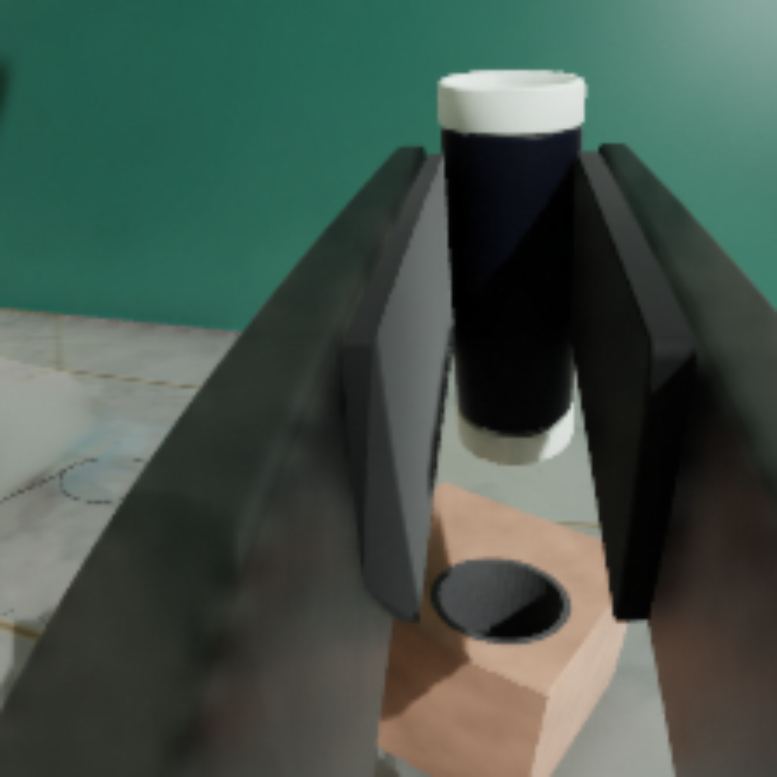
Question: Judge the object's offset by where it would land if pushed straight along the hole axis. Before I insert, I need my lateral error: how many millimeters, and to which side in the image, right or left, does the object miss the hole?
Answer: 1.4 mm, left
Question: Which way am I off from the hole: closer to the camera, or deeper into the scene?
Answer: Deeper into the scene.
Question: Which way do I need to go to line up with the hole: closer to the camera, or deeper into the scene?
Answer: Closer to the camera.
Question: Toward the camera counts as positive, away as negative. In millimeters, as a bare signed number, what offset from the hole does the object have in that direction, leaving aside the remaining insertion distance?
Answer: -13.8
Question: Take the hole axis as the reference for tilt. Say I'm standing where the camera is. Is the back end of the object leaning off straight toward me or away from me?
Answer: Toward
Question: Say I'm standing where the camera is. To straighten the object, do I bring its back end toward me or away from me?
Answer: Away
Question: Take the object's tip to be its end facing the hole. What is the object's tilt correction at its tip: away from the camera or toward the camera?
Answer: The tip needs 14° toward the camera.
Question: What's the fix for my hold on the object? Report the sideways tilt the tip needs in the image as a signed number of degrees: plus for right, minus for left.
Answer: -6°
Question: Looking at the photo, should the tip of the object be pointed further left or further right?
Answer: It should be pointed further left.
